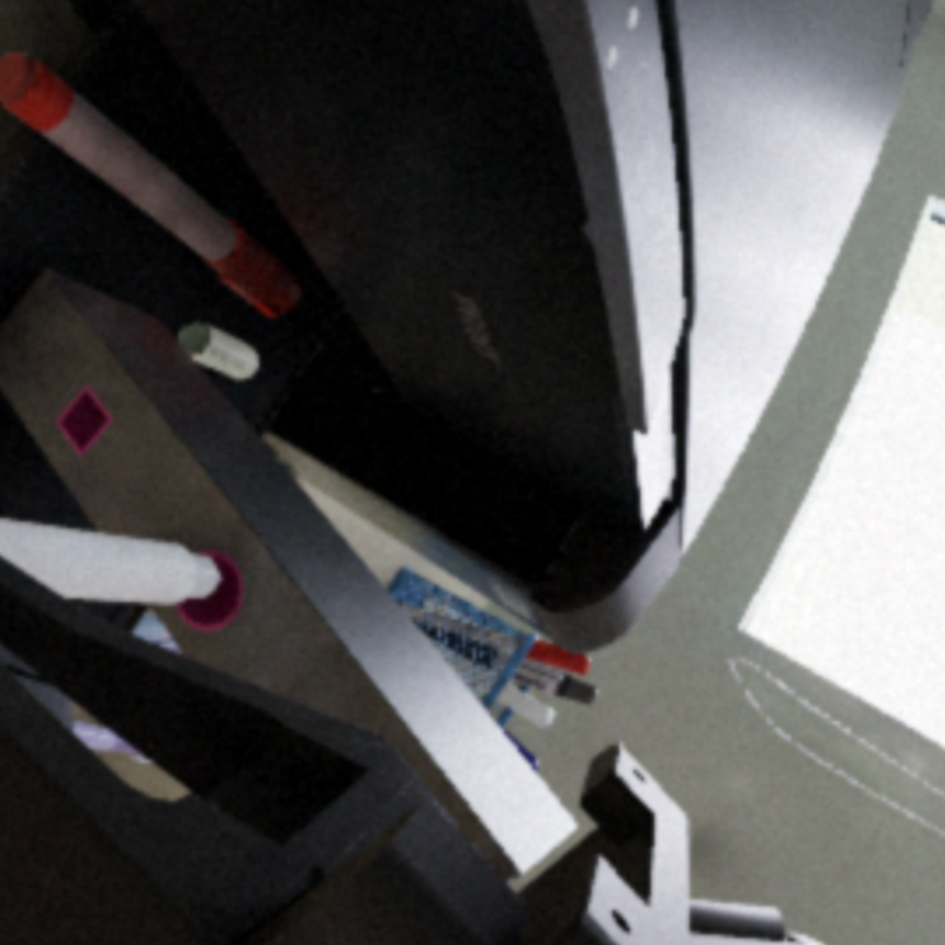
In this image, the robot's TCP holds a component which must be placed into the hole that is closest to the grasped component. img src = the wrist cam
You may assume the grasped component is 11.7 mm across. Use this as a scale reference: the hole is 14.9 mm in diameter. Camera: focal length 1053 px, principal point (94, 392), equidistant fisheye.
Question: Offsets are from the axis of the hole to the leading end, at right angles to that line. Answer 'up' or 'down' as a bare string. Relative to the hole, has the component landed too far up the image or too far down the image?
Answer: up

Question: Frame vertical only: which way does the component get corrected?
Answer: Toward the bottom

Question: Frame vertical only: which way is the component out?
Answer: Toward the top

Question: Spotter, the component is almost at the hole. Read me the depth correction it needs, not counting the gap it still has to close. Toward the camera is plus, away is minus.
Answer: -2.6 mm

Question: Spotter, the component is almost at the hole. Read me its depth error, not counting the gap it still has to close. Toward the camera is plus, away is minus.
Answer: +2.6 mm
